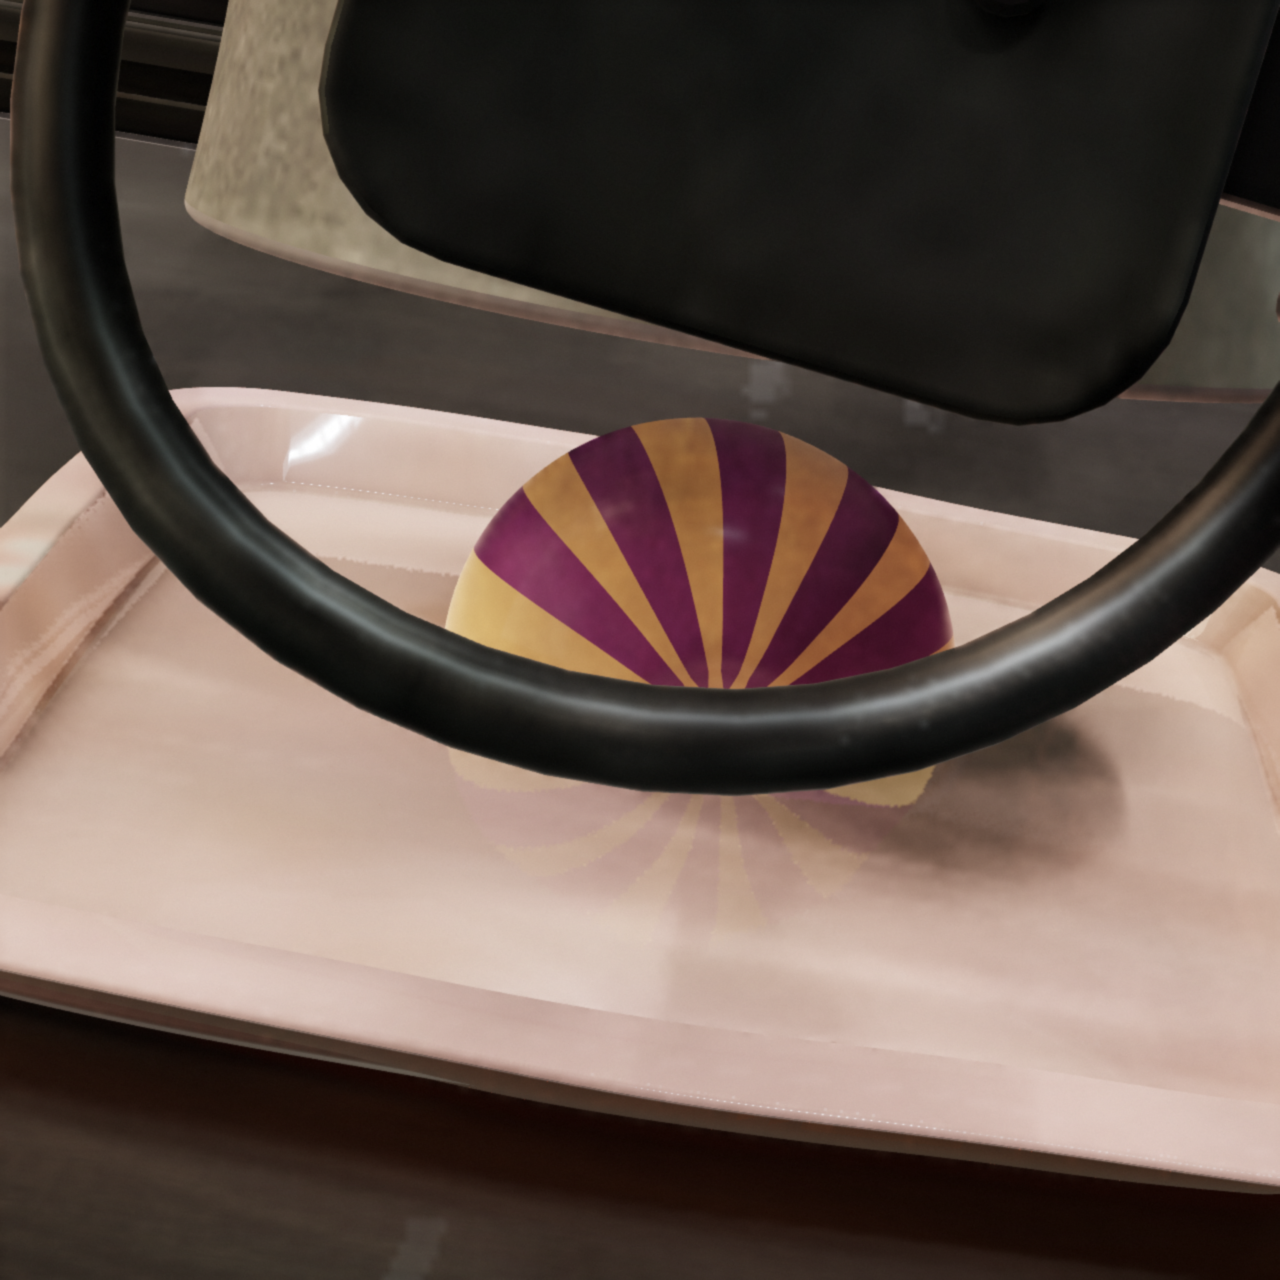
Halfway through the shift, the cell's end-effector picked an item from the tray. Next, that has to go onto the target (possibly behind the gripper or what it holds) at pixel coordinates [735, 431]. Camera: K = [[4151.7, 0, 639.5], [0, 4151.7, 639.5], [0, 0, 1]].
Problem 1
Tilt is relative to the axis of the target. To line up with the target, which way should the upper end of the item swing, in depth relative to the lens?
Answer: Toward the lens

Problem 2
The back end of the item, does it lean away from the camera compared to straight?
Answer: Yes
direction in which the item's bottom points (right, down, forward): [-0.15, 0.97, 0.18]
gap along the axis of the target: 15.8 mm
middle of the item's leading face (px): (759, 300)

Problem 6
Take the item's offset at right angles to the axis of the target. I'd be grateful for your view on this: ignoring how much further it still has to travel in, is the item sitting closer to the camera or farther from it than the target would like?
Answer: closer
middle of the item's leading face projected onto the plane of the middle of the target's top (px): (736, 444)

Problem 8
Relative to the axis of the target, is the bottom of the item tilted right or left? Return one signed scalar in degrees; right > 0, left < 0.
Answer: 0
